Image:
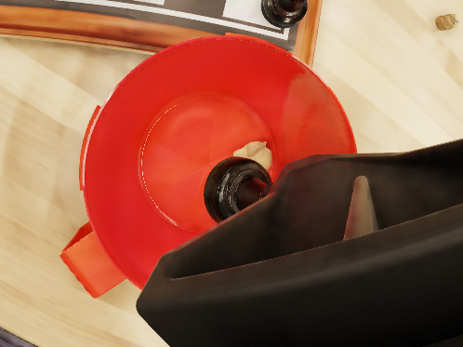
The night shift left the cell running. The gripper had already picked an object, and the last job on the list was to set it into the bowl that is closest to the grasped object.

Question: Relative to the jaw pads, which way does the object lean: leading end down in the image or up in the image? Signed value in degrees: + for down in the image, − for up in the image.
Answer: 0
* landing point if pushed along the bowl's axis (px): (230, 187)
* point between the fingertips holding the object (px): (315, 191)
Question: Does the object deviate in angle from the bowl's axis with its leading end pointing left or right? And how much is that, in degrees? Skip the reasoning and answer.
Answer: left, 20°
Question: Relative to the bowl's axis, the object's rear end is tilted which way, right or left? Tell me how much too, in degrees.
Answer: right, 20°
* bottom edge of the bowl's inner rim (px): (239, 311)
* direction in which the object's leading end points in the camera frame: [-0.69, -0.04, 0.72]
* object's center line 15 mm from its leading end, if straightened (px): (243, 200)
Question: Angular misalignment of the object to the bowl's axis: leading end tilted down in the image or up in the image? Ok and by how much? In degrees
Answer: down, 3°
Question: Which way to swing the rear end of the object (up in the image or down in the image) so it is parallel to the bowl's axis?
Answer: down
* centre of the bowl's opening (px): (231, 184)
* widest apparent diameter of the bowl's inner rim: 276 px
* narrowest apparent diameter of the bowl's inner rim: 266 px
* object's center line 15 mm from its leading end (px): (255, 196)
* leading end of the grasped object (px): (235, 192)
